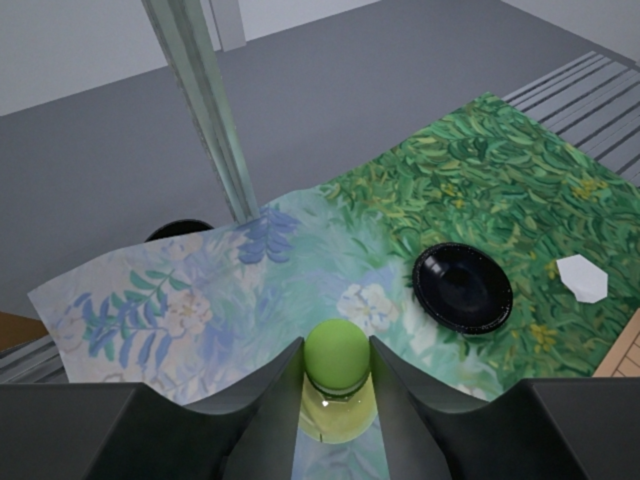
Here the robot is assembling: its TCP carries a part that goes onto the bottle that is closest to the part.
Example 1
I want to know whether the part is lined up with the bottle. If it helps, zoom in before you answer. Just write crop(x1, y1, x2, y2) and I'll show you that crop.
crop(260, 280, 410, 430)
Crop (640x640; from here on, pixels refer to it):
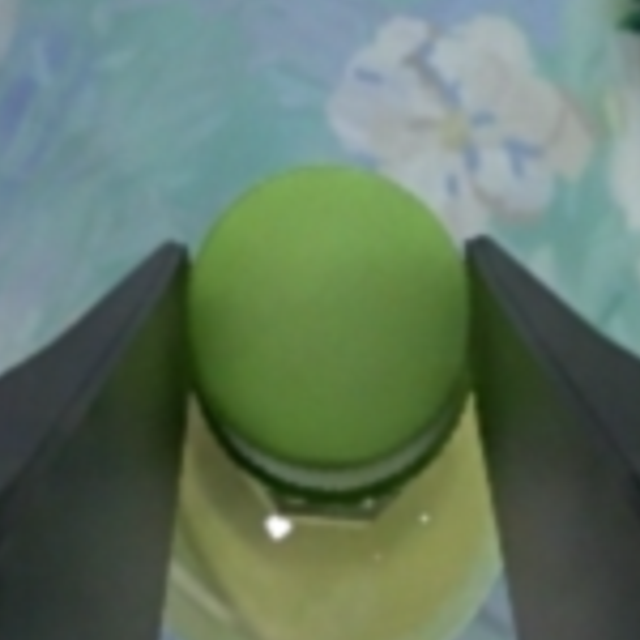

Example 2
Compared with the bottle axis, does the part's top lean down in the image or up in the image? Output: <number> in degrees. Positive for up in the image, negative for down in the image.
0.9

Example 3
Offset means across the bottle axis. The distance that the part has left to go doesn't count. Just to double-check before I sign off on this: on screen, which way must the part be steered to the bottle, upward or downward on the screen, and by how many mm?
Downward, 4.9 mm

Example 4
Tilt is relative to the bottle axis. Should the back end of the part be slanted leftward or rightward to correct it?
It should be slanted rightward.
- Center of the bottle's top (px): (332, 398)
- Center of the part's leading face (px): (330, 341)
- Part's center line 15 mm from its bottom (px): (328, 316)
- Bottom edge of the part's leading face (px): (335, 507)
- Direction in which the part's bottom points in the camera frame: [0.07, 0.53, 0.85]
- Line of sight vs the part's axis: 9.5°

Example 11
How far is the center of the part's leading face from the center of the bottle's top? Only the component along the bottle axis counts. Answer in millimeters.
Unclear when looking along the axis: probably 0 to 12 mm. A look from the side would settle it.
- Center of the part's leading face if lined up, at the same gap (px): (336, 389)
